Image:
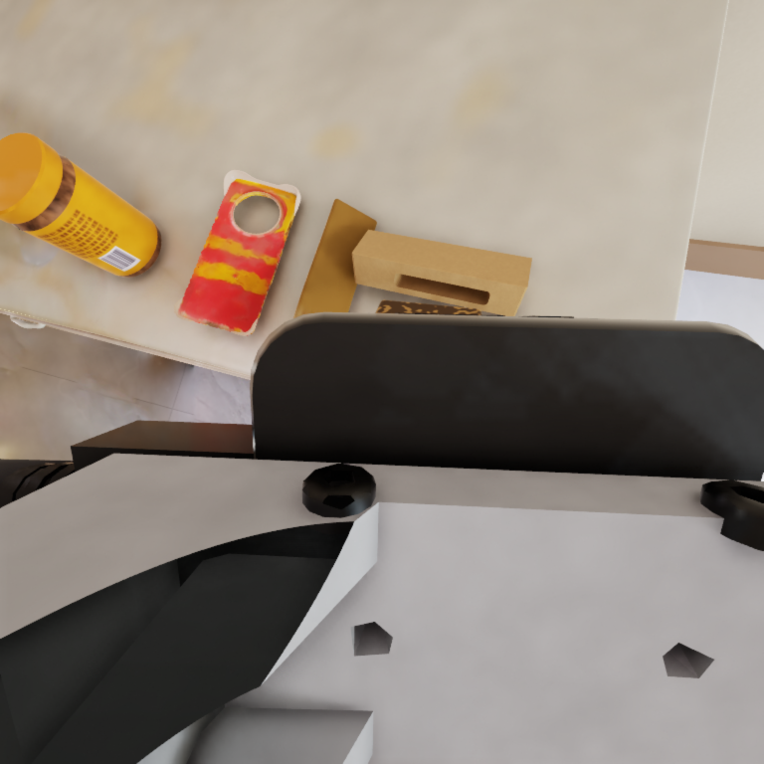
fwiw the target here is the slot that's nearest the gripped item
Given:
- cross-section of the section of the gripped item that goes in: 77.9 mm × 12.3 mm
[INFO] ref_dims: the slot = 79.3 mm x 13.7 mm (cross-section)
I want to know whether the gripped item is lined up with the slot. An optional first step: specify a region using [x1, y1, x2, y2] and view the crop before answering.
[360, 200, 520, 360]
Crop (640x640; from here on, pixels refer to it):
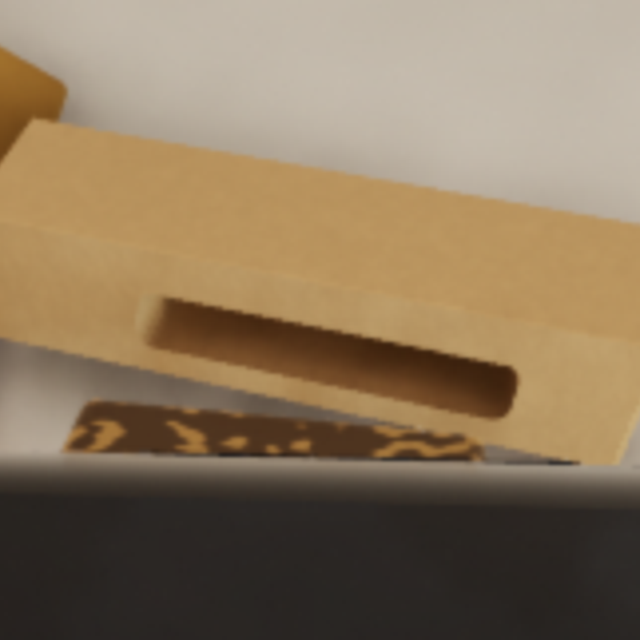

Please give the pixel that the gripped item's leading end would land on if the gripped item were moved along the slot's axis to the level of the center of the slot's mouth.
[311, 353]

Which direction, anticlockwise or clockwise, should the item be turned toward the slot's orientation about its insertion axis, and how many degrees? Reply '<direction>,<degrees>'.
clockwise,4

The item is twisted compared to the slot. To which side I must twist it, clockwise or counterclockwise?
Clockwise

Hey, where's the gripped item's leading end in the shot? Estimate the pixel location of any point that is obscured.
[278, 437]

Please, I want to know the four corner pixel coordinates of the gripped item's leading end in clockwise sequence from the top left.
[86, 394], [485, 432], [474, 481], [88, 441]

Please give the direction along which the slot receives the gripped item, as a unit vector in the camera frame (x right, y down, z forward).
[0.34, -0.78, 0.53]

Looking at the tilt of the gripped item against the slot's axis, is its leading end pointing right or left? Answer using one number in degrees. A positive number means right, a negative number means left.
-4

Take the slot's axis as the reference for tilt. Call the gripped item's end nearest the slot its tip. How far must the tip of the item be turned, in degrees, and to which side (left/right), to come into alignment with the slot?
4 degrees, right

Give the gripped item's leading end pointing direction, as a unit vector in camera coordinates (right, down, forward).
[0.24, -0.68, 0.69]

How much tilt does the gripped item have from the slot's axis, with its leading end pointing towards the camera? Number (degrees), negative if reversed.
-12

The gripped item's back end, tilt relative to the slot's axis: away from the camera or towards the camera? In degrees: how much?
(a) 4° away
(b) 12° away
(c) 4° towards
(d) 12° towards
d

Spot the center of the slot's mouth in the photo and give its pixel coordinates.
[319, 356]

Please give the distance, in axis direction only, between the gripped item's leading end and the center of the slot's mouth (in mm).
26.3 mm

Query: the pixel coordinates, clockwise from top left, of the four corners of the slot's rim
[137, 290], [524, 368], [506, 423], [136, 344]
